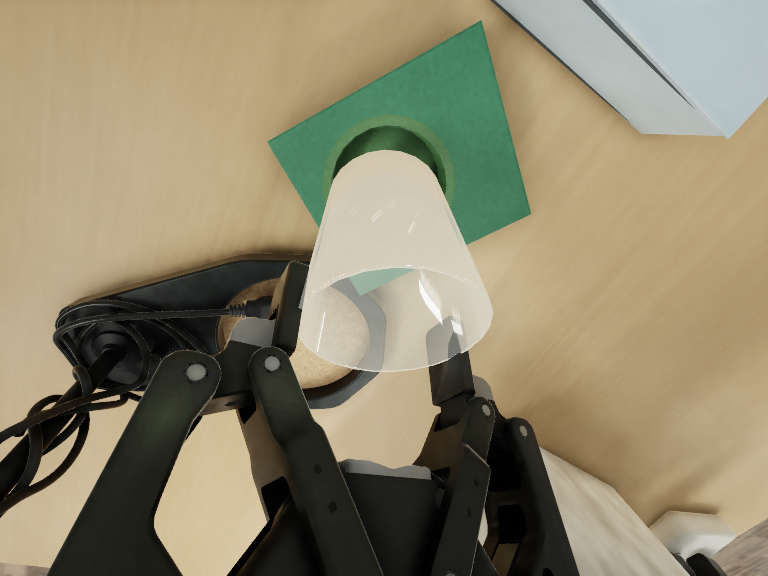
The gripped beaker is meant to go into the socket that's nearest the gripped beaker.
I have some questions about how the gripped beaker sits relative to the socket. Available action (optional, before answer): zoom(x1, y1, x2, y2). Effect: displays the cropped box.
zoom(170, 40, 490, 360)
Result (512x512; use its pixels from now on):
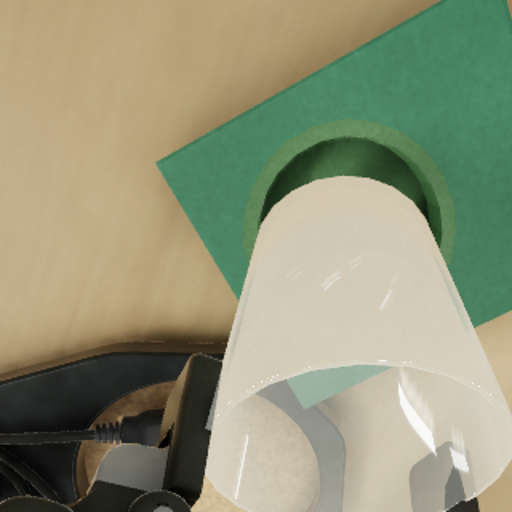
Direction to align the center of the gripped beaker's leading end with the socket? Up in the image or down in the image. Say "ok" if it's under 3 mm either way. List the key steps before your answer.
Leading end at [344, 261], socket at [351, 240]
Gap along the axis ≈ 12.9 mm
Pushed straight in, it lands at [340, 253]
Its miss has a component of 13.5 px down in the image
Scale that way ≈ 2.86 px/mm
Offset = 13.5 / 2.86 = 4.7 mm
=> Up
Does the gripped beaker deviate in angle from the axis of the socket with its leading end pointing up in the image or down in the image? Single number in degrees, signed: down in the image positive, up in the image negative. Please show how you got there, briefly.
Leading end at [344, 261]
50 mm back along its center line: [351, 371]
If it were straight, that would be at [363, 304]
The difference has a component of 71.5 px down in the image
At about 3.57 px/mm, that's 71.5 / 3.57 = 20.0 mm
Its rear end leans asin(20.0 / 50) = 24° that way, so its leading end points up in the image
=> -24
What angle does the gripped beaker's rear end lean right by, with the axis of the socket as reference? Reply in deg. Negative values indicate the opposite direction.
-3
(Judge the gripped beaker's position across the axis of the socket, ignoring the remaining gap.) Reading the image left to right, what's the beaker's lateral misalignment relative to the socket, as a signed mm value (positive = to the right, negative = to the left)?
-3.8 mm
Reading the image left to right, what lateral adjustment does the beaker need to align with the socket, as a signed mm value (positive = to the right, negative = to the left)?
+3.8 mm
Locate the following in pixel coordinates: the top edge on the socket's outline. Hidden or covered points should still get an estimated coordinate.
[351, 135]
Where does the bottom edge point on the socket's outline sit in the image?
[350, 328]
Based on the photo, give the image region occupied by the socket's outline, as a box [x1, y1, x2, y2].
[257, 135, 442, 328]
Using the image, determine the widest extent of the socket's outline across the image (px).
193
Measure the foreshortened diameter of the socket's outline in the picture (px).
184
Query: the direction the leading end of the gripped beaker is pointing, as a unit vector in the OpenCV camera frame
[-0.04, -0.77, 0.63]
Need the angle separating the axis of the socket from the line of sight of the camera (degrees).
12
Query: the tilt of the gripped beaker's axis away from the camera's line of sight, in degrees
36
